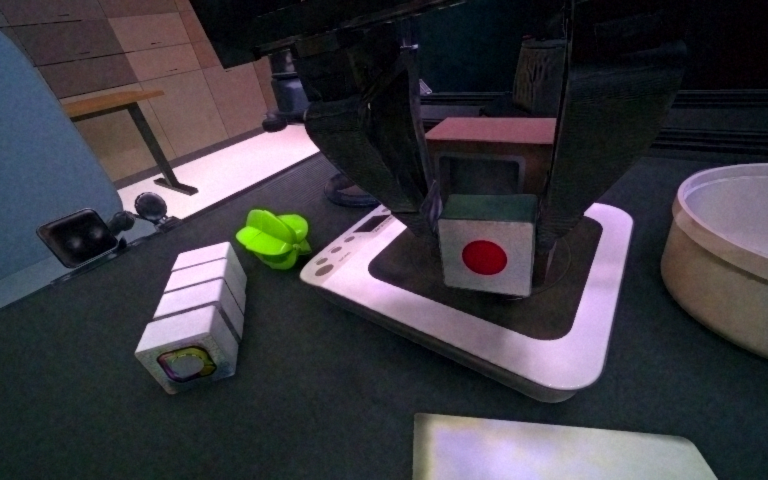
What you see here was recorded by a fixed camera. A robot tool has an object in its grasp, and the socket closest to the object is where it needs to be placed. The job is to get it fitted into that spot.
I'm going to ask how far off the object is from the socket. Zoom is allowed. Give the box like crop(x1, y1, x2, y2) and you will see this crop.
crop(390, 100, 610, 320)
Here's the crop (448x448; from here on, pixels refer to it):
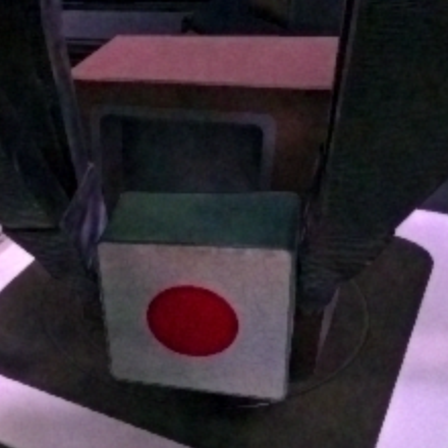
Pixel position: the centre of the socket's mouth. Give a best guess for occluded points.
(175, 195)
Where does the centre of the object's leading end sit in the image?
(207, 264)
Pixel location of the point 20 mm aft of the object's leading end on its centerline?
(192, 317)
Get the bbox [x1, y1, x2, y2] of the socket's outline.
[98, 113, 264, 275]
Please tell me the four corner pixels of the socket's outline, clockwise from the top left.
(98, 113), (264, 124), (251, 275), (106, 250)
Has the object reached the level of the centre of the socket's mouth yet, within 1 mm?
no
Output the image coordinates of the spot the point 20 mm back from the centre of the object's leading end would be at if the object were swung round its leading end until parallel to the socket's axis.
(178, 314)
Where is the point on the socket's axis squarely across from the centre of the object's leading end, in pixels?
(156, 221)
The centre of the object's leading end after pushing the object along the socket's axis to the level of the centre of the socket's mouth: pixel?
(223, 236)
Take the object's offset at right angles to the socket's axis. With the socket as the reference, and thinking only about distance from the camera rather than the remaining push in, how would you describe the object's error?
Further from the camera than the target
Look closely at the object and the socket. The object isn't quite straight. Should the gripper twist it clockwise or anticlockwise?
clockwise
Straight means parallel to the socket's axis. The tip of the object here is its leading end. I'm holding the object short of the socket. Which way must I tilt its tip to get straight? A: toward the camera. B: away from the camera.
A
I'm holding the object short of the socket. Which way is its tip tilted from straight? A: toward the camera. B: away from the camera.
B
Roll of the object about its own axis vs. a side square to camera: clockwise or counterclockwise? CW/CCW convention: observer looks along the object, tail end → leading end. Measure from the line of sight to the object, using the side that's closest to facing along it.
counterclockwise
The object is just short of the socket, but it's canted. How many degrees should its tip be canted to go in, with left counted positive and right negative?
-8°
